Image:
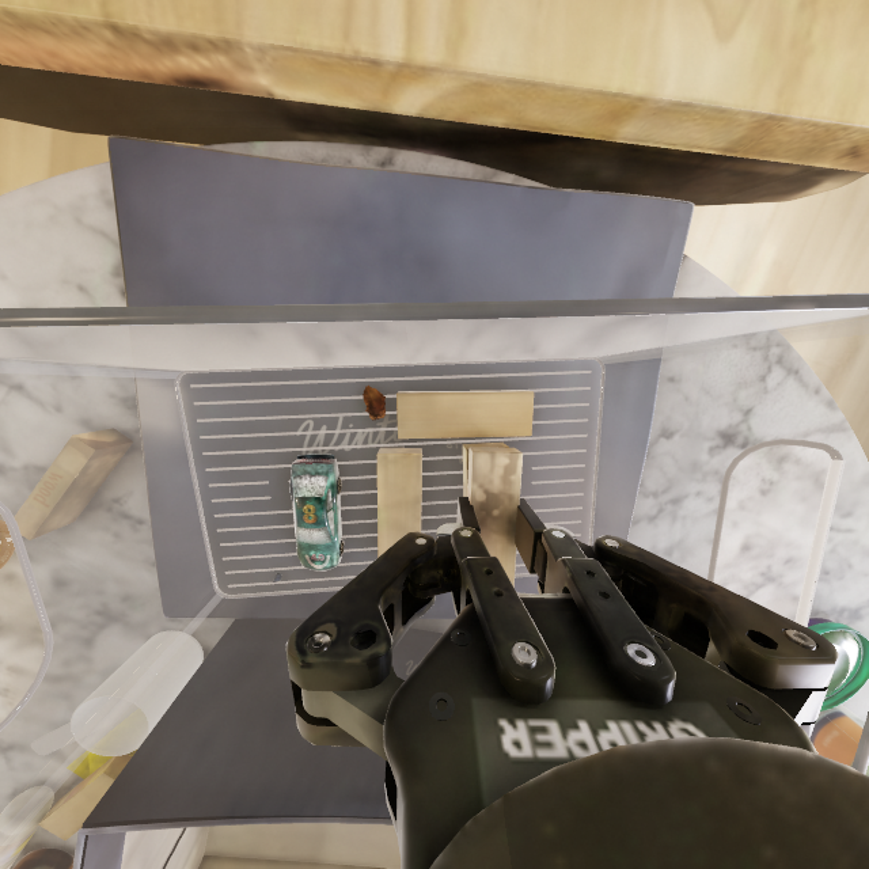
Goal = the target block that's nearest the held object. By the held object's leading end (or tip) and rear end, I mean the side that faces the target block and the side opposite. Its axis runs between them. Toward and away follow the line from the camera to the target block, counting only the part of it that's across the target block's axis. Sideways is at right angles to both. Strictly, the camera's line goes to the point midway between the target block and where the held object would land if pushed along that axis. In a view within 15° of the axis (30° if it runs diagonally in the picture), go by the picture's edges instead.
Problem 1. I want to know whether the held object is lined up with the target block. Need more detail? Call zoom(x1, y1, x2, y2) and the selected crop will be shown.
zoom(300, 390, 560, 650)
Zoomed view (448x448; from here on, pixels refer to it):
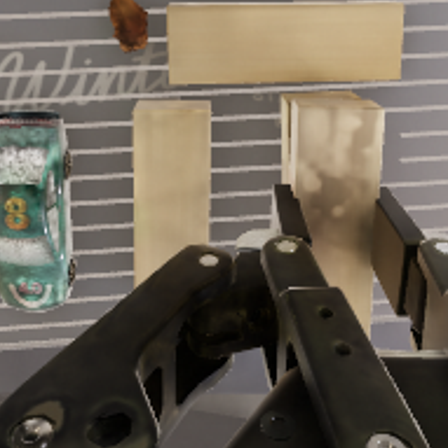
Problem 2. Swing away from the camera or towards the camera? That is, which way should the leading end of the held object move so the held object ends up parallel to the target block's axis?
towards
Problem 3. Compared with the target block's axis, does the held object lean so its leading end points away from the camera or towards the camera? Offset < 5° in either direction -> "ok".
ok
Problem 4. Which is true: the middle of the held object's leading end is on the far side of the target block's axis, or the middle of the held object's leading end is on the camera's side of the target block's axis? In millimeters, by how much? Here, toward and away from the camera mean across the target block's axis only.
2 mm to the camera's side
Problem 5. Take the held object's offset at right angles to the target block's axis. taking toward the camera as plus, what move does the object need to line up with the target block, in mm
-2 mm
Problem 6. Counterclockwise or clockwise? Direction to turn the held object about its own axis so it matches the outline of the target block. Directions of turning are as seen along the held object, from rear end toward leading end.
counterclockwise
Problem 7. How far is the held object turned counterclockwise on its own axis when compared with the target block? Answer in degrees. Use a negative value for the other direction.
-3.5
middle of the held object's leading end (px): (325, 211)
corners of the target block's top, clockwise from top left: (286, 102), (364, 98), (361, 305), (289, 310)
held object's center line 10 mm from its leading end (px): (332, 224)
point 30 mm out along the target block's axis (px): (351, 254)
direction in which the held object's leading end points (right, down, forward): [-0.02, -0.13, 0.99]
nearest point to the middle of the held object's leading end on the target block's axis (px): (330, 216)
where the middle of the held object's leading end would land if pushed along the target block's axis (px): (321, 203)
